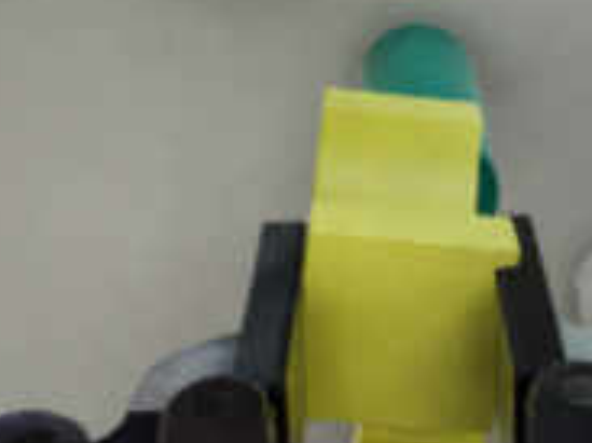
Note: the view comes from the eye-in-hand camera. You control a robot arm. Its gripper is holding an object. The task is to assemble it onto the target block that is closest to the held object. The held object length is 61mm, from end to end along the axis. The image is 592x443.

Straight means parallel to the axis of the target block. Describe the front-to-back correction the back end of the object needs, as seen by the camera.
Leaning away from the camera
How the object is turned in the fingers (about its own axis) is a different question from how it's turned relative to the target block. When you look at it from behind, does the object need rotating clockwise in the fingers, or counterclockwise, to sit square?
counterclockwise
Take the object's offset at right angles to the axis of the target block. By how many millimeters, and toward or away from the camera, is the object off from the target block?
8.2 mm toward the camera.
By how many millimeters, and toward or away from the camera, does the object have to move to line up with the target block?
8.2 mm away from the camera.
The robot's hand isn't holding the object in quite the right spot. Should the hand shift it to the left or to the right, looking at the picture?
It should shift it to the right.
